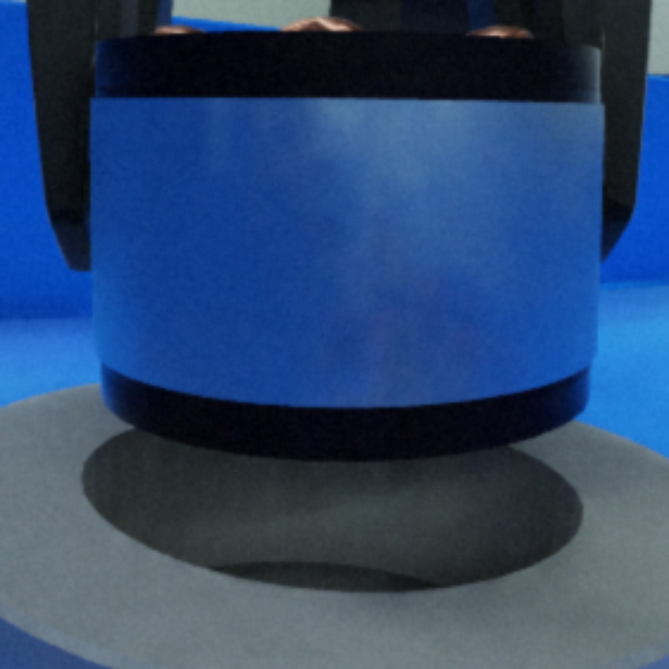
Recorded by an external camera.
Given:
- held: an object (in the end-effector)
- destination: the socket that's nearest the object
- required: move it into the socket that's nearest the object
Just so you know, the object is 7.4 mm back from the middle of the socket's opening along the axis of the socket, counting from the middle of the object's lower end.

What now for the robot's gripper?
Swing the object's rear end 4.3° right, pivoting on its leading end. Then slide it straight in.
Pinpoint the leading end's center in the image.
(345, 384)
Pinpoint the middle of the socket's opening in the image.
(333, 481)
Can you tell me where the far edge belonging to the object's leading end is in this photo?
(349, 334)
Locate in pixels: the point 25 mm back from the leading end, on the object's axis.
(348, 33)
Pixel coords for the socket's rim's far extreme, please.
(339, 410)
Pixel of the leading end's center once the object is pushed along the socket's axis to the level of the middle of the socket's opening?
(338, 481)
